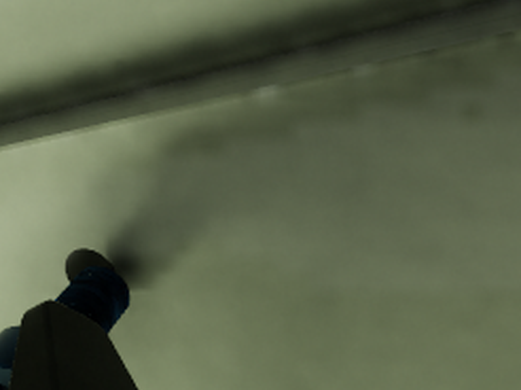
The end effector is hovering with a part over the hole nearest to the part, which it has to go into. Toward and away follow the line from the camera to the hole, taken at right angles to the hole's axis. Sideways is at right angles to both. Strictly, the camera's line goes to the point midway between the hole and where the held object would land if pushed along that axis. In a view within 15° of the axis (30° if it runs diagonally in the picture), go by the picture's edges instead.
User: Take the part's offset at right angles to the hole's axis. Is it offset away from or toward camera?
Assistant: Toward

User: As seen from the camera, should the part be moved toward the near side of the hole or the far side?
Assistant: far

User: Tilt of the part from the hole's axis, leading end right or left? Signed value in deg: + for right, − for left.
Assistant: -1

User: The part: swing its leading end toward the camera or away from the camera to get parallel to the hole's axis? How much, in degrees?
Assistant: toward, 5 deg
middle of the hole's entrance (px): (91, 276)
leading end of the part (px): (103, 289)
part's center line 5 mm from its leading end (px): (89, 307)
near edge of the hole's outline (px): (105, 259)
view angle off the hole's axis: 44 deg
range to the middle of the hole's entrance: 12.1 cm
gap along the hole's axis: 3 mm
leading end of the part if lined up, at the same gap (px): (80, 288)
